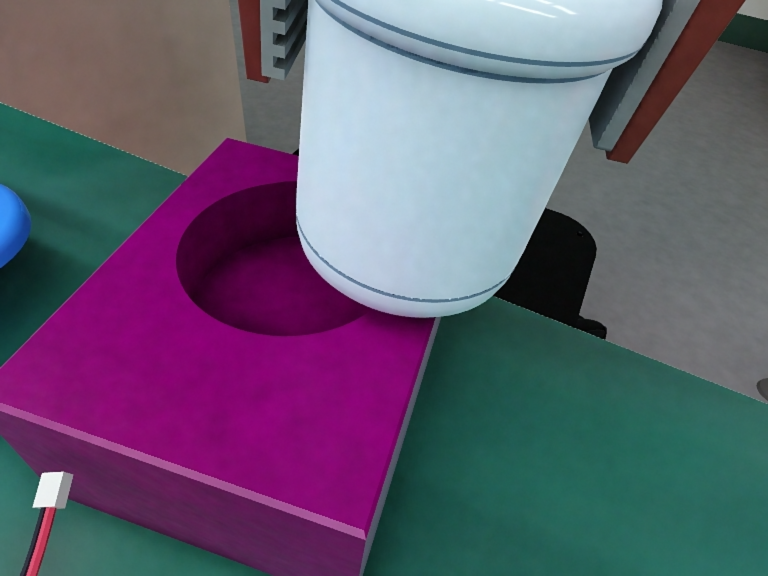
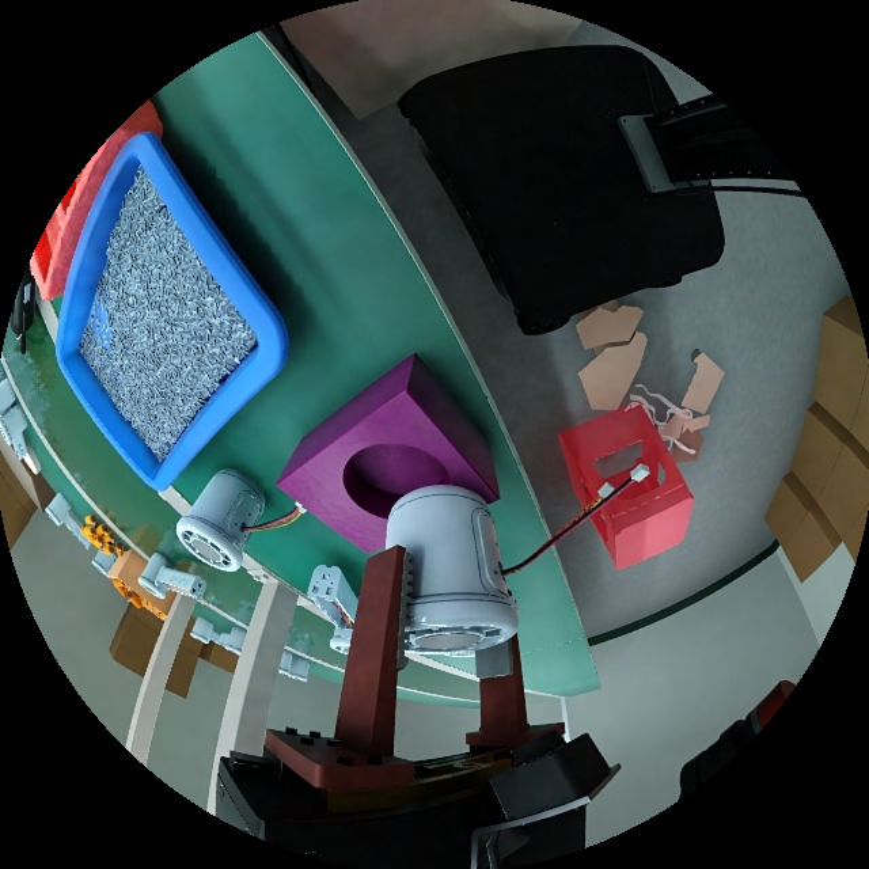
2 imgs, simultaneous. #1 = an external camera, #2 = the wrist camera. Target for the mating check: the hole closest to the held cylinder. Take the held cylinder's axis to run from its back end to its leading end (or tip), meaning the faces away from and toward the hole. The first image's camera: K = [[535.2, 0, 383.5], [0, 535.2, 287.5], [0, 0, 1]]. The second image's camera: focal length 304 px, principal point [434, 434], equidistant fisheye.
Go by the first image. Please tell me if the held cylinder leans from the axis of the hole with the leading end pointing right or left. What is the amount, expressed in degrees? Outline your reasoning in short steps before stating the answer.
Leading end at [404, 242]
50 mm back along its center line: [462, 21]
If it were straight, that would be at [439, 19]
The difference has a component of 23.5 px right
At about 5.96 px/mm, that's 23.5 / 5.96 = 3.9 mm
Its back end leans asin(3.9 / 50) = 4° that way, so its leading end points left
Final answer: left, 4°
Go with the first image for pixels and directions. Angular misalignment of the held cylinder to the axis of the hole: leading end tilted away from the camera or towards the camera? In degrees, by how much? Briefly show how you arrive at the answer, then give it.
If it were straight, the held cylinder would be seen about 48° from end-on
It's seen about 49° from end-on
Its back end leans 49 - 48 = 1° away from the camera, so its leading end points towards the camera
Final answer: towards, 1°
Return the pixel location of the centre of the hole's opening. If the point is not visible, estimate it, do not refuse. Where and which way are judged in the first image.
[292, 247]
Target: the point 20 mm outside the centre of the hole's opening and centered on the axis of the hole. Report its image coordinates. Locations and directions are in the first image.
[289, 177]
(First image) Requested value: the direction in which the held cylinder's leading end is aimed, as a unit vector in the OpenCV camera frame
[-0.17, 0.68, 0.72]
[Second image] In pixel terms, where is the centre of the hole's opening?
[396, 486]
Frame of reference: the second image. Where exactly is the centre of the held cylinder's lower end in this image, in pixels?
[439, 515]
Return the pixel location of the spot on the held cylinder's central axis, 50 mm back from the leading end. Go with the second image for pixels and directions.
[445, 610]
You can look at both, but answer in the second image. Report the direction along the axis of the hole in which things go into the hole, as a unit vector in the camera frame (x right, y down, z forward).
[0.03, -0.58, 0.82]
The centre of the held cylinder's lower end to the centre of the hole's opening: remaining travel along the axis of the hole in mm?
4.1 mm
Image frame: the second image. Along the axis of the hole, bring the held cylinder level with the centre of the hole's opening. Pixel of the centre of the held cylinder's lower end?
[439, 509]
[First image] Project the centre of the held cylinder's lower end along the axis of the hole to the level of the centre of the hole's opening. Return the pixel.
[402, 255]
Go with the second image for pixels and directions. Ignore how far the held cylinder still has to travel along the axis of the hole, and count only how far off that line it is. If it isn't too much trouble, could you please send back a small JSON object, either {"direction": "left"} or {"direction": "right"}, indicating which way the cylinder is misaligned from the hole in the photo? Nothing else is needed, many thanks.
{"direction": "right"}
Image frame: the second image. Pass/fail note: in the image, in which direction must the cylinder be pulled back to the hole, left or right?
Left
